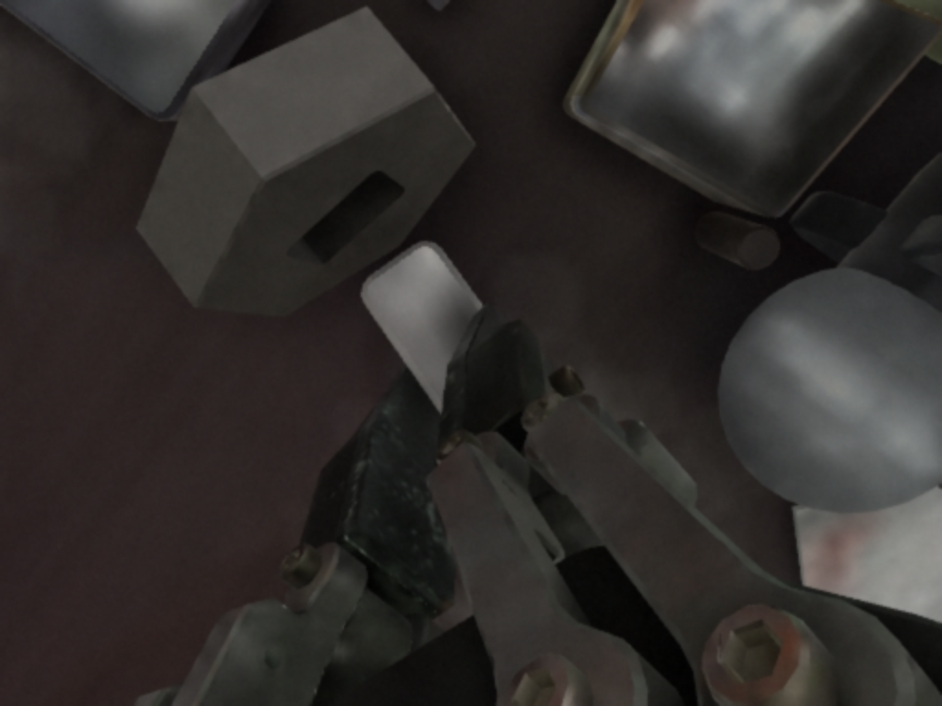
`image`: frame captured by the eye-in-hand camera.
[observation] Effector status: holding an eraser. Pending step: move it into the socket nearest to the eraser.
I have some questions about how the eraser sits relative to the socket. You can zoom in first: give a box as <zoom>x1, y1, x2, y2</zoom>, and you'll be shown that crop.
<zoom>170, 130, 490, 450</zoom>
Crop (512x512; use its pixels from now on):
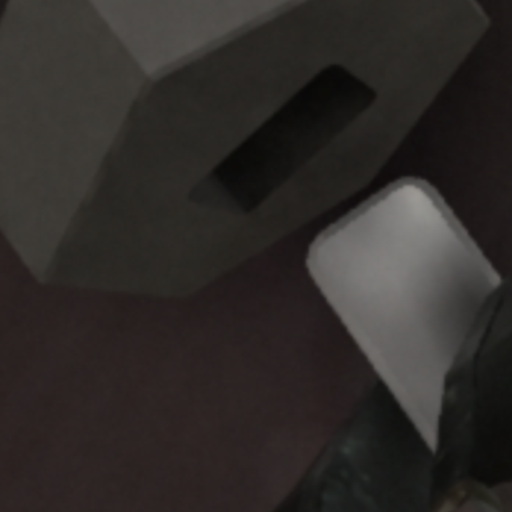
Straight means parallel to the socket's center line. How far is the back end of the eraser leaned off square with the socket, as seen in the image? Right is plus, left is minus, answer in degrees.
-3°
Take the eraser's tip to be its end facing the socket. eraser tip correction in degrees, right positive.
-3
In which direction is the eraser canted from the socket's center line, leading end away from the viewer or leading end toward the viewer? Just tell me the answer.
toward
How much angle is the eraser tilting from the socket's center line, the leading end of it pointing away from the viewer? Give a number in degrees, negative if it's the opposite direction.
-3
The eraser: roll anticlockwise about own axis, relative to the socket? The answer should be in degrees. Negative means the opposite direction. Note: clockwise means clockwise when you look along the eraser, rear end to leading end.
-14
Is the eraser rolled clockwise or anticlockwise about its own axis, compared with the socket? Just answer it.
clockwise
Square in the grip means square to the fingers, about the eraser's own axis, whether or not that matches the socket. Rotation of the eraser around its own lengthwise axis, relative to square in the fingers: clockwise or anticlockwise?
clockwise
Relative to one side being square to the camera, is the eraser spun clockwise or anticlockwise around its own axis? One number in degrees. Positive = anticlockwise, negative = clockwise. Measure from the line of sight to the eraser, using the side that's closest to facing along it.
-3
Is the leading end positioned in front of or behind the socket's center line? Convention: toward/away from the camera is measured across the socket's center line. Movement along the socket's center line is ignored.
behind
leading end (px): (360, 216)
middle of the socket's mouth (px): (285, 144)
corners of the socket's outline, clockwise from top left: (180, 198), (333, 59), (381, 95), (244, 217)
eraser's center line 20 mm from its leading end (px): (449, 340)
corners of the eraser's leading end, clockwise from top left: (299, 242), (410, 166), (415, 192), (314, 262)
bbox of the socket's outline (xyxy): [180, 59, 381, 217]
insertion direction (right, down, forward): [-0.61, -0.78, 0.14]
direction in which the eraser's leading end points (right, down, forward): [-0.58, -0.81, 0.08]
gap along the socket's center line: 8.2 mm
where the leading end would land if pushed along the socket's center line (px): (322, 168)
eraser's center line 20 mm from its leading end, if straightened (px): (454, 335)
